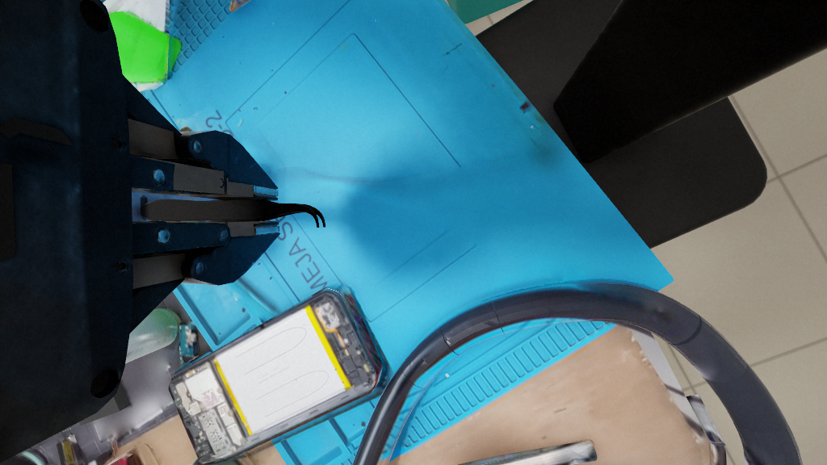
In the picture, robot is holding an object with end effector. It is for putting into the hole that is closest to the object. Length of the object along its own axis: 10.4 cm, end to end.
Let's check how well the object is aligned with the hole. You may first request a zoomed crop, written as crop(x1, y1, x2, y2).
crop(130, 160, 230, 260)
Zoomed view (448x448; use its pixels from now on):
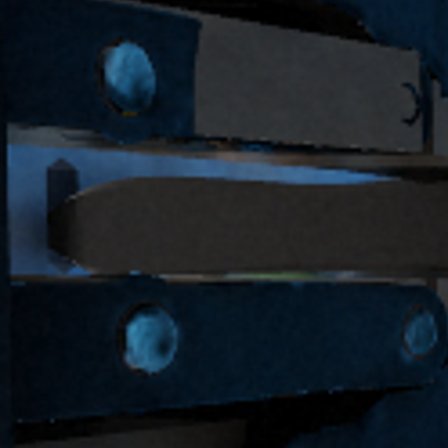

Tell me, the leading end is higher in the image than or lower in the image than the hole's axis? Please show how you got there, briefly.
Leading end at (57,230), hole at (63,215)
Gap along the axis ≈ 1.1 mm
Pushed straight in, it lands at (49,230)
Its miss has a component of 14.9 px toward the bottom of the picture
Scale that way ≈ 8.56 px/mm
Offset = 14.9 / 8.56 = 1.7 mm
So: lower

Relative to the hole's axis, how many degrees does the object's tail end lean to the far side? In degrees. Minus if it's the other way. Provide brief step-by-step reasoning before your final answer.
Leading end at (57,230)
50 mm back along its center line: (407,228)
If it were straight, that would be at (431,231)
The difference has a component of 23.0 px to the near side
At about 6.9 px/mm, that's 23.0 / 6.9 = 3.3 mm
Its tail end leans asin(3.3 / 50) = 4° that way, so its leading end points to the far side
So: -4

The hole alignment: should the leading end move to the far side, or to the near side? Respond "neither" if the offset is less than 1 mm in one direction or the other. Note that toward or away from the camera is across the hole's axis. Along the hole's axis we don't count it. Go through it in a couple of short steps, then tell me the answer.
Leading end at (57,230), hole at (63,215)
Gap along the axis ≈ 1.1 mm
Pushed straight in, it lands at (49,230)
Its miss has a component of 14.2 px to the near side
Scale that way ≈ 8.46 px/mm
Offset = 14.2 / 8.46 = 1.7 mm
So: far side
